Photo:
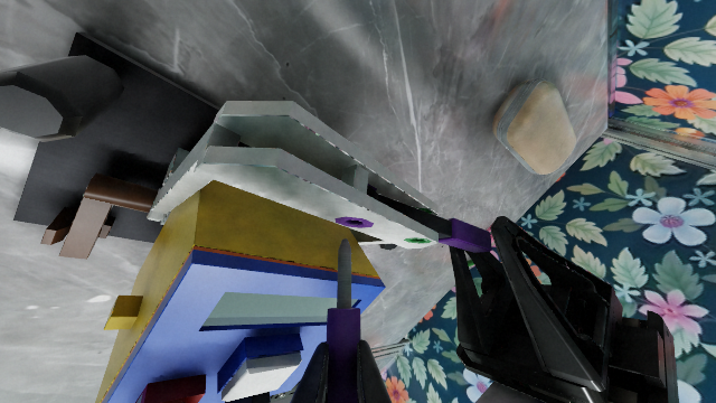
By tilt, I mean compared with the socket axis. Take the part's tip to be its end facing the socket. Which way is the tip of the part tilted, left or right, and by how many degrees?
Left, 7 degrees
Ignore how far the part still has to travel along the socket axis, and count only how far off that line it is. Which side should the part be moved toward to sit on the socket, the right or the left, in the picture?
right
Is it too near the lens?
No
